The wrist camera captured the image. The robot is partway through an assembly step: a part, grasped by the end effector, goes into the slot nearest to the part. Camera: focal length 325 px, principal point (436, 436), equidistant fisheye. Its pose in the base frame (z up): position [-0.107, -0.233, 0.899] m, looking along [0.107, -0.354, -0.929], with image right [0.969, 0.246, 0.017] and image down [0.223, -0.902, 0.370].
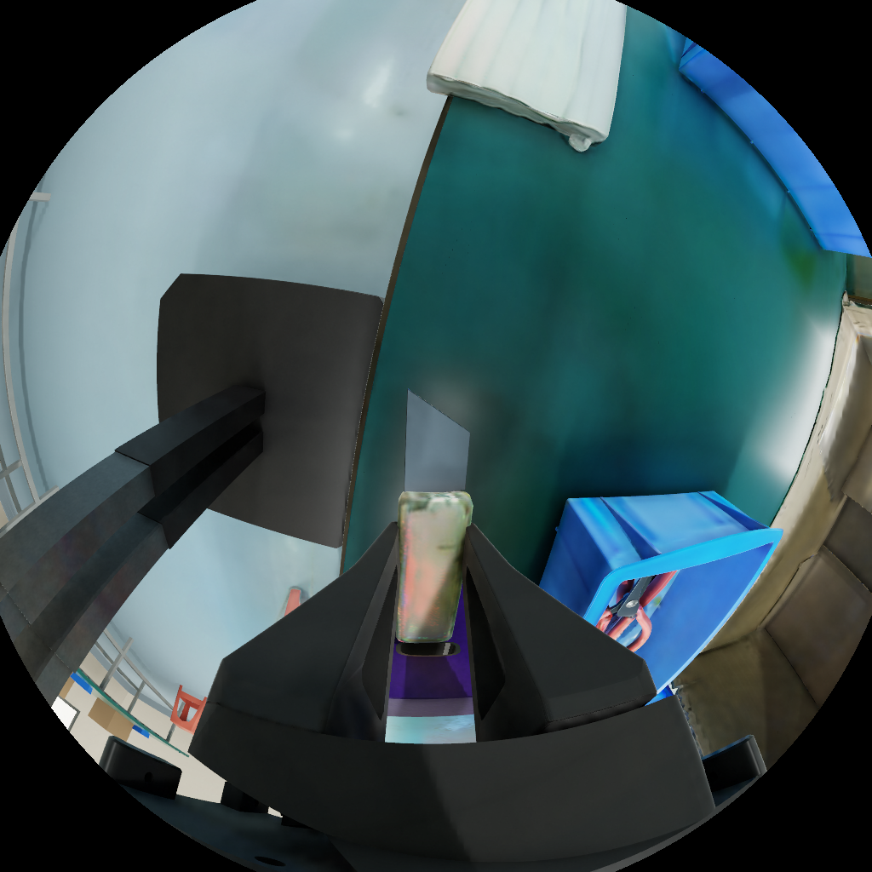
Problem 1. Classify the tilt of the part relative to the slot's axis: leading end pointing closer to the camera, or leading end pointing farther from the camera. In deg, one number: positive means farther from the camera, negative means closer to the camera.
-1.2

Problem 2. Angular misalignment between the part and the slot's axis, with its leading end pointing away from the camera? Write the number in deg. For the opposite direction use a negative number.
-1.2

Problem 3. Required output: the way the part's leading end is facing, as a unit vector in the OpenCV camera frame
[-0.07, 0.94, 0.34]

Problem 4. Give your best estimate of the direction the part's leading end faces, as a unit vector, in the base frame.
[0.18, -0.98, 0.02]

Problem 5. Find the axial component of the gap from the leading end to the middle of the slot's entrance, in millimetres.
6.1 mm

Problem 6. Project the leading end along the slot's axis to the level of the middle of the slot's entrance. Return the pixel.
(422, 645)

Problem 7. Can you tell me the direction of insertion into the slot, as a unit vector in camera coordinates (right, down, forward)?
[-0.10, 0.93, 0.37]

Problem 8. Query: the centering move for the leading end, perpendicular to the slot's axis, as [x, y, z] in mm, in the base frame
[2.7, 0.4, 1.8]

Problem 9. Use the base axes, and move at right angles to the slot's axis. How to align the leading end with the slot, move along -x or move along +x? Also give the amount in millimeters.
+x, 2.7 mm

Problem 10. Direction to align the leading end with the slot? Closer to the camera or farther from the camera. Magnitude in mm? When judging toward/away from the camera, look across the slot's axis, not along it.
closer, 1.5 mm

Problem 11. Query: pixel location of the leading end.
(423, 638)

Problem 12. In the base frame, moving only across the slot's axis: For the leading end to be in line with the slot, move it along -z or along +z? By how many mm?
+z, 1.8 mm

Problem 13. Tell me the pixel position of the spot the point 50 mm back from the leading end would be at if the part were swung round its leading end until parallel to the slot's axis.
(434, 562)

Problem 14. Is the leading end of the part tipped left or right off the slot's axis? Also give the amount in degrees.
right, 1.7°

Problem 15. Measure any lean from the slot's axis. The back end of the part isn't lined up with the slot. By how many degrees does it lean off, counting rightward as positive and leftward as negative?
-1.7°

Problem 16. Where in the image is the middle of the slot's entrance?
(428, 648)
